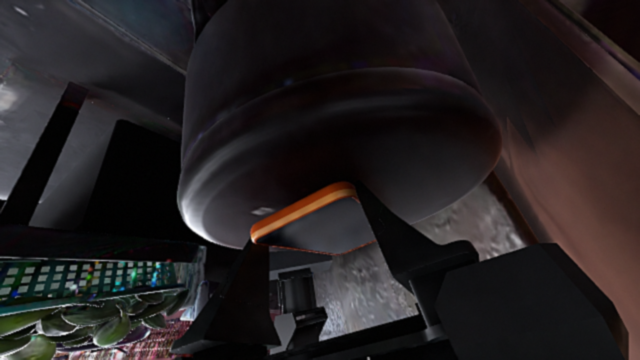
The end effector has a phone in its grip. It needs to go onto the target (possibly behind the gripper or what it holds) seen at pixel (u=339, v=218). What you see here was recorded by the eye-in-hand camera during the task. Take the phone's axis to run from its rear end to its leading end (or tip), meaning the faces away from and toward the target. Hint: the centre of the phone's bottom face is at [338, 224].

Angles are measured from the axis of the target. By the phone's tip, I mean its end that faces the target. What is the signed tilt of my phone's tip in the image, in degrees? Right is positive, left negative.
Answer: -7.1°

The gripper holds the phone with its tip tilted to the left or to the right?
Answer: The tip is tilted to the left.

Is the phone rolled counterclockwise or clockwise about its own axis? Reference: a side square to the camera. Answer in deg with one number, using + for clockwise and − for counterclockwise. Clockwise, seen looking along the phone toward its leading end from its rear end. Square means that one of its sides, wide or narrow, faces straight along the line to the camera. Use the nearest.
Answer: -17.3

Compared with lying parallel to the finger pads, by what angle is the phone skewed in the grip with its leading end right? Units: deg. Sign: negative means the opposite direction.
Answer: -0.9

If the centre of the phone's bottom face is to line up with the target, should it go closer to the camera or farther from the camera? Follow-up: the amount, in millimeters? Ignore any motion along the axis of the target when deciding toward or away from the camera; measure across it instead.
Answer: Hard to tell from this view: somewhere between 10.0 mm farther and 25.0 mm farther. I'd look again from closer, or from another side.

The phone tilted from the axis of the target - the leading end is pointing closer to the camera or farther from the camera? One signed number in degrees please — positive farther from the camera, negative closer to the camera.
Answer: 1.1
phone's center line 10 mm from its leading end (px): [342, 234]
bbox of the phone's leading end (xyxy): [244, 175, 392, 246]
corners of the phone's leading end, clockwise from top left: [244, 226], [343, 175], [392, 223], [336, 246]
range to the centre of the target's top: 23.8 cm
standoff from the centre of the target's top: 11.3 mm
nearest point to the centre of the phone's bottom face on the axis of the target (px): [341, 229]
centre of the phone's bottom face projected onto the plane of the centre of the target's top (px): [336, 213]
